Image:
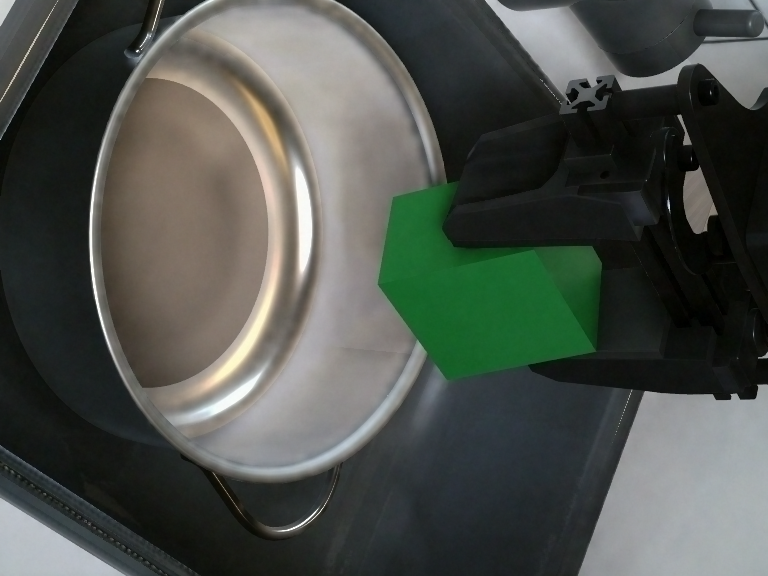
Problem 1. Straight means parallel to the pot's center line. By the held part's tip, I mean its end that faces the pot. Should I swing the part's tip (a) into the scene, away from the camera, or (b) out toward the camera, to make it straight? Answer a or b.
a
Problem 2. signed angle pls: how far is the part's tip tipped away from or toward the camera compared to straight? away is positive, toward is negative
-17°
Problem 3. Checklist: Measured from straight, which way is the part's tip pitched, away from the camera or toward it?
The tip is pitched 17° toward the camera.
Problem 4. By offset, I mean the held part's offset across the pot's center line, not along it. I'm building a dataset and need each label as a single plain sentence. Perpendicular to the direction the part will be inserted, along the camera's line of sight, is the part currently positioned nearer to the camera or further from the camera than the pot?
It is positioned further from the camera.
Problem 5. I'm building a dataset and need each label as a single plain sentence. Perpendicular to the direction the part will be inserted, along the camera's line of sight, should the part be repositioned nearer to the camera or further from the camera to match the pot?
It should be repositioned nearer to the camera.
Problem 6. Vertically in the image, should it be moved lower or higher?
Higher
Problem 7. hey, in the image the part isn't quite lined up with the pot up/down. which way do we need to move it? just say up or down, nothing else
up
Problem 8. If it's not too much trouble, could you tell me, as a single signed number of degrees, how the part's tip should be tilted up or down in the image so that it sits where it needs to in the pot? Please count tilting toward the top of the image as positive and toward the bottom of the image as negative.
+13°
